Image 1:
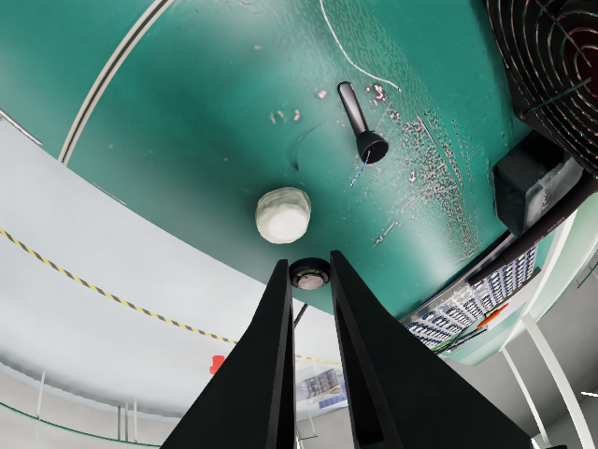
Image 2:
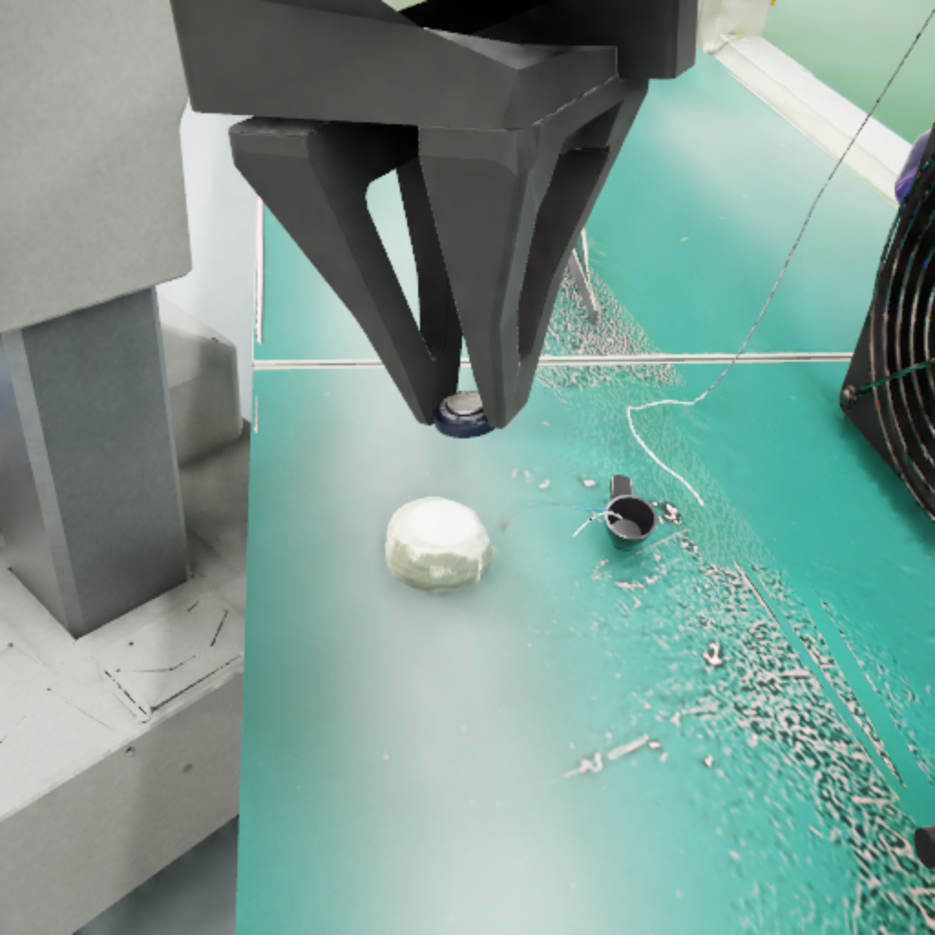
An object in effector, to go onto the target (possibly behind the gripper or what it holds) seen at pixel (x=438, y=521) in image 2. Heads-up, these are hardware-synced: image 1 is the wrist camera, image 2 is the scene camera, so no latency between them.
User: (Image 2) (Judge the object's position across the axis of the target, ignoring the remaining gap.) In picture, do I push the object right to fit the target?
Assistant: No
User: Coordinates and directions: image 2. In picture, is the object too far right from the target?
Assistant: Yes
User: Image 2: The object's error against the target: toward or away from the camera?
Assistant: Away
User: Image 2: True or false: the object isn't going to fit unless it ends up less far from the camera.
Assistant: True
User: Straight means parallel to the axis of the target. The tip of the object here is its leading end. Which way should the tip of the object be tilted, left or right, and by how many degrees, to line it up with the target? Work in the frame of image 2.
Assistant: Left, 9 degrees
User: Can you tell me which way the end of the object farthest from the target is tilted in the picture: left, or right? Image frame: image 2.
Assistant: Left
